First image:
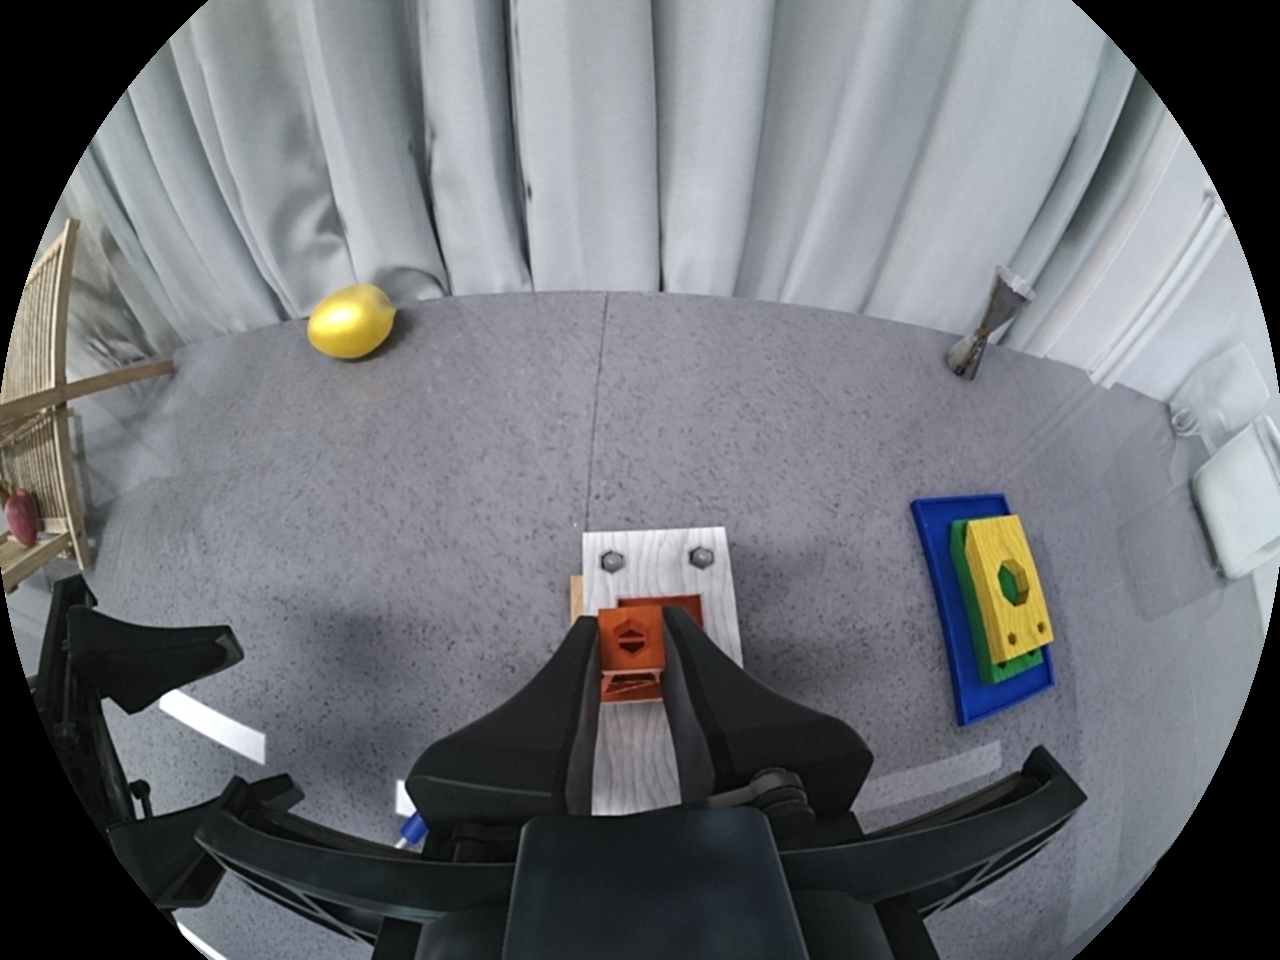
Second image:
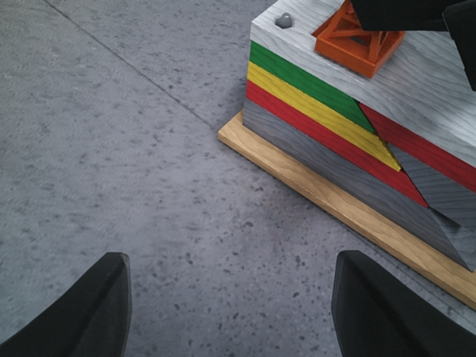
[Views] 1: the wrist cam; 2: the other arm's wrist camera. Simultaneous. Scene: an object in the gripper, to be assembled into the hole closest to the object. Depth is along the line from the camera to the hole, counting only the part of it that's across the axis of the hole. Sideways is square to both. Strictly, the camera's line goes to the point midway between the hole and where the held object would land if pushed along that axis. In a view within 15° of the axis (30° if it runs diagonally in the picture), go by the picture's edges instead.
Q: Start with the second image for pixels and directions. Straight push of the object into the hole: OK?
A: Not yet. Move the object 4.0 mm left and 13.7 mm away from the camera. Then push it straight in.

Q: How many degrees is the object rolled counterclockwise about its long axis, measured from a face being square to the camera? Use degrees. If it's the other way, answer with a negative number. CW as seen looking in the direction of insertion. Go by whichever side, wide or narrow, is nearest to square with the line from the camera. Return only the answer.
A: -18

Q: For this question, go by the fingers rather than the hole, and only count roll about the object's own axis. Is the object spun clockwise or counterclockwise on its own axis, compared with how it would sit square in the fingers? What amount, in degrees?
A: Counterclockwise, 1 deg
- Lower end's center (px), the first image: (630, 660)
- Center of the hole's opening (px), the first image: (662, 636)
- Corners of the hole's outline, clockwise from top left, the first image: (616, 596), (702, 591), (710, 676), (619, 683)
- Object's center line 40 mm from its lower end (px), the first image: (631, 638)
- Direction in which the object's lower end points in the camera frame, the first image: [-0.02, 0.52, 0.85]
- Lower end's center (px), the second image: (357, 48)
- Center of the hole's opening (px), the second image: (354, 31)
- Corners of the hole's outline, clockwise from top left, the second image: (308, 33), (343, 2), (398, 30), (366, 64)
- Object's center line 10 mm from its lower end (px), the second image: (362, 30)
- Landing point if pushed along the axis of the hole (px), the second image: (356, 51)
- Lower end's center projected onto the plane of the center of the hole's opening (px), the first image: (630, 660)

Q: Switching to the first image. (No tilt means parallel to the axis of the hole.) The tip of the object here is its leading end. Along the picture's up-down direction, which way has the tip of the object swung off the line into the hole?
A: Downward

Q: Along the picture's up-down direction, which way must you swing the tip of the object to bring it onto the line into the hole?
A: Upward

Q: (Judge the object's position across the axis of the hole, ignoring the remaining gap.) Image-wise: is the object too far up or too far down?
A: Too far down
